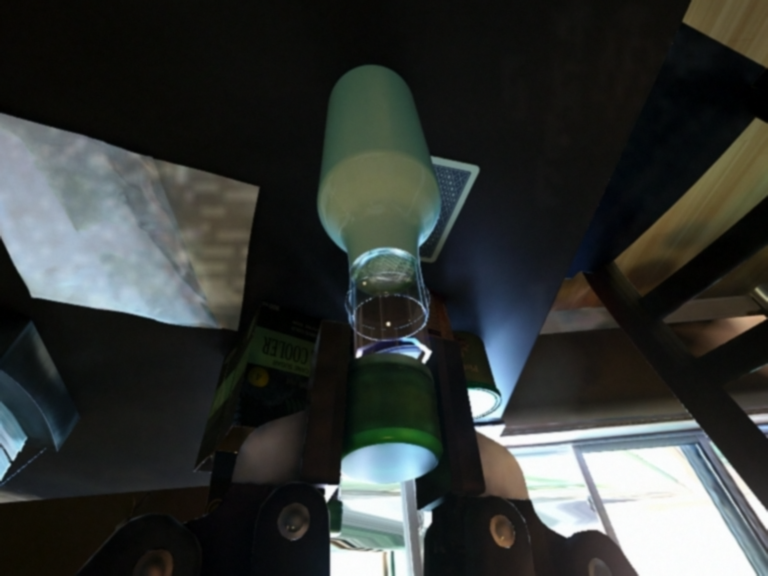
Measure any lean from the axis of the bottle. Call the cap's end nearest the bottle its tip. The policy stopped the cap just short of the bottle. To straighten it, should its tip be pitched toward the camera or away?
Its tip should be pitched toward the camera.

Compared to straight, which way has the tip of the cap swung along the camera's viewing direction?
Away from the camera

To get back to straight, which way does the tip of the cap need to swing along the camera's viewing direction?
Toward the camera

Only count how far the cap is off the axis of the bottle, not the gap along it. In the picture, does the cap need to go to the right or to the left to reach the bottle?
It needs to go to the right.

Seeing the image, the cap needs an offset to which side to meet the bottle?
The right

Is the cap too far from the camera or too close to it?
Too far from the camera, by 2.2 mm.
